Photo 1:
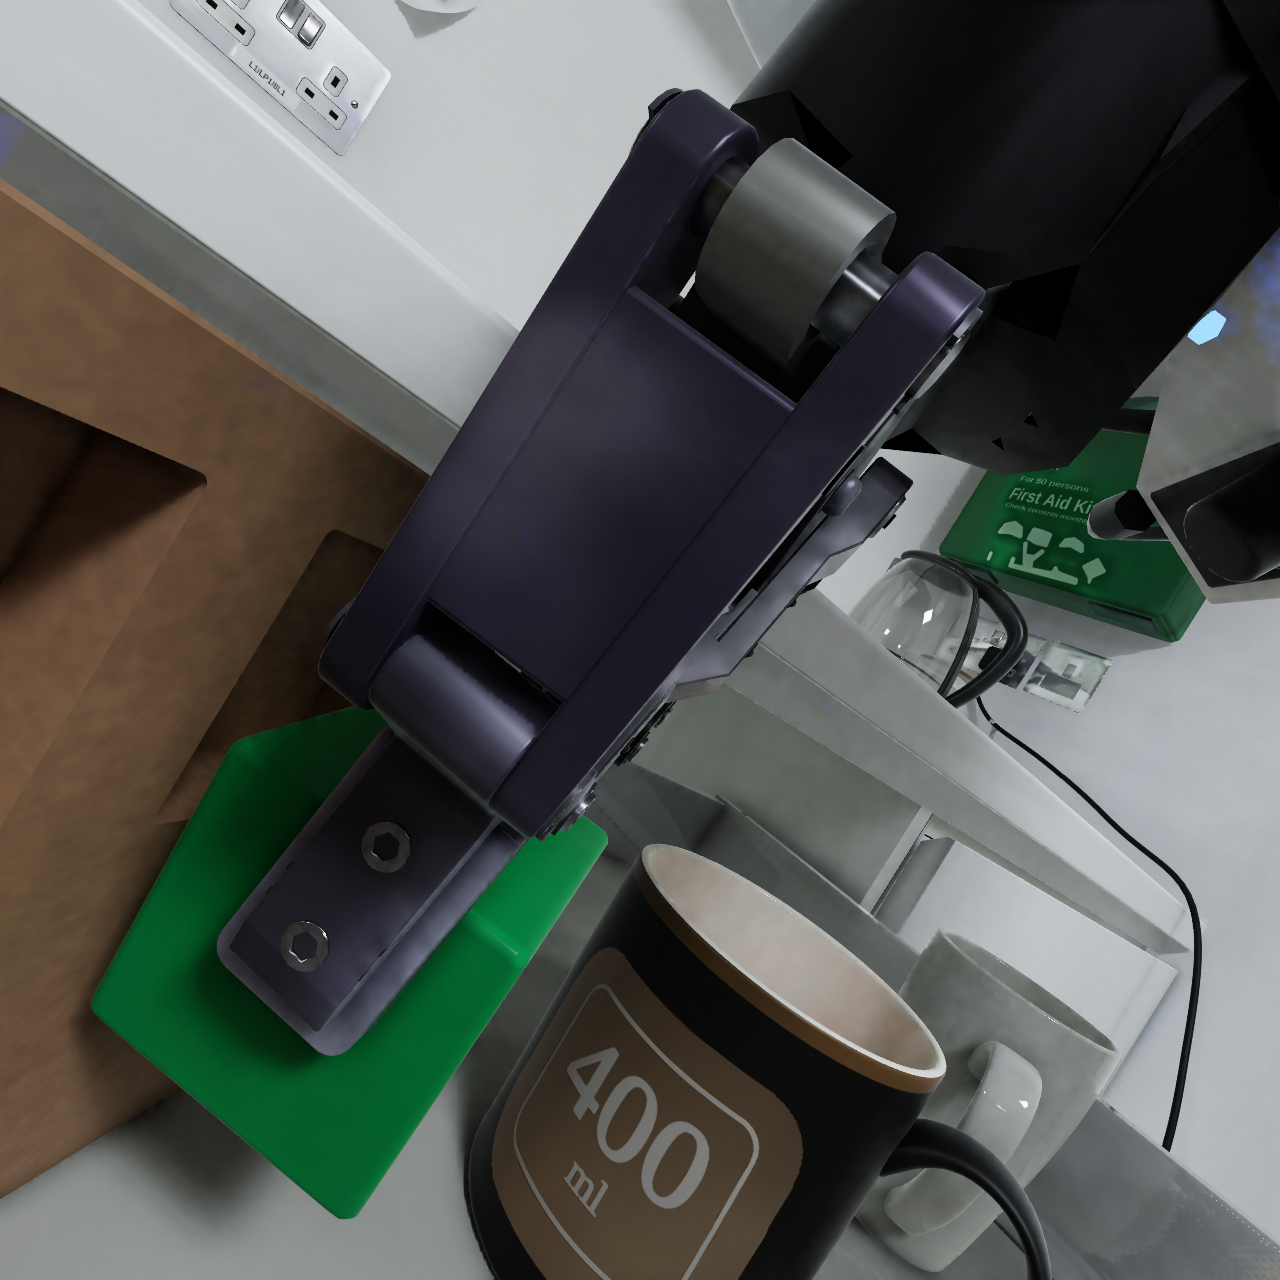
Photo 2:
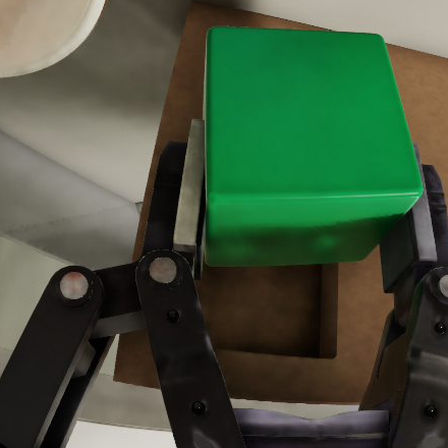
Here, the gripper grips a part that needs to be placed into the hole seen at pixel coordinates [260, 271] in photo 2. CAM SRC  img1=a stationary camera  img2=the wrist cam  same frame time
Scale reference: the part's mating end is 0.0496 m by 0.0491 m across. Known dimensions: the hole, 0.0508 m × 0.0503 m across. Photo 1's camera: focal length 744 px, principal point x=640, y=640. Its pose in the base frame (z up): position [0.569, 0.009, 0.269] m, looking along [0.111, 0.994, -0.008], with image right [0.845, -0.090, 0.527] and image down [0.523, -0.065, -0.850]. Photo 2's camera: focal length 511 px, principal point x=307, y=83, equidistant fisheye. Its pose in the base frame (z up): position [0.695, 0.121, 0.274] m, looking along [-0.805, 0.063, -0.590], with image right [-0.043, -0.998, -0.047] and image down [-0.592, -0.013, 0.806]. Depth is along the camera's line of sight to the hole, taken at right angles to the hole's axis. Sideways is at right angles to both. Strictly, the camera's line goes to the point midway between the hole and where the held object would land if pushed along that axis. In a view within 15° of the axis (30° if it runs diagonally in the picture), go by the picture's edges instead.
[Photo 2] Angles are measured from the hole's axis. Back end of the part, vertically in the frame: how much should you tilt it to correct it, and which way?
2°, down
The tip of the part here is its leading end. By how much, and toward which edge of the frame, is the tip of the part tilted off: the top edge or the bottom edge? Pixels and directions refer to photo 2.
2° toward the bottom edge
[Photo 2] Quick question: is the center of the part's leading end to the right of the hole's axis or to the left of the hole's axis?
right
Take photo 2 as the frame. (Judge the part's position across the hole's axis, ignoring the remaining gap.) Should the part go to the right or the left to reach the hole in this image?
The left
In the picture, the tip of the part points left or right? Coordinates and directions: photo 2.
right
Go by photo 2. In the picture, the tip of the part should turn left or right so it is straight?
left
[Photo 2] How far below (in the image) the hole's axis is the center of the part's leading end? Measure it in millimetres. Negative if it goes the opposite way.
-25.4
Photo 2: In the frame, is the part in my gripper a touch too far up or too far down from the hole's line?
up
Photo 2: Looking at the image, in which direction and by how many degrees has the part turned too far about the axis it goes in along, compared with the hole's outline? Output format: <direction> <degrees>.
counterclockwise 9
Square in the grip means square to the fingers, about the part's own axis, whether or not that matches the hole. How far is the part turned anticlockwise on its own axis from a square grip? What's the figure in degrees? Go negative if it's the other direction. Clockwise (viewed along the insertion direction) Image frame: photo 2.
7
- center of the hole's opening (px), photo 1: x=339, y=685
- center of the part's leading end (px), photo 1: x=269, y=823
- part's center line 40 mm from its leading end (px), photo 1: x=454, y=964
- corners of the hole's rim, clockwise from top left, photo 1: x=331, y=527, x=472, y=587, x=346, y=792, x=147, y=826
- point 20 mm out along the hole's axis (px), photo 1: x=426, y=746
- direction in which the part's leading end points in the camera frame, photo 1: [-0.82, -0.56, 0.11]
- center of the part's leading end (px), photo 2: x=279, y=192
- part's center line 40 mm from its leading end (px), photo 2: x=301, y=125
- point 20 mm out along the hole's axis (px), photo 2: x=274, y=254
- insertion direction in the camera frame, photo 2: [-0.28, 0.56, 0.78]
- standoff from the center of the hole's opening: 4.2 mm
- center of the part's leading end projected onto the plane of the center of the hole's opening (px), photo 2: x=276, y=197
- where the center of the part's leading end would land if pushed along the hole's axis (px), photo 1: x=251, y=809
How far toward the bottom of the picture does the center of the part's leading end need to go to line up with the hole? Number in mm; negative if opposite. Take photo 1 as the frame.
-24.9
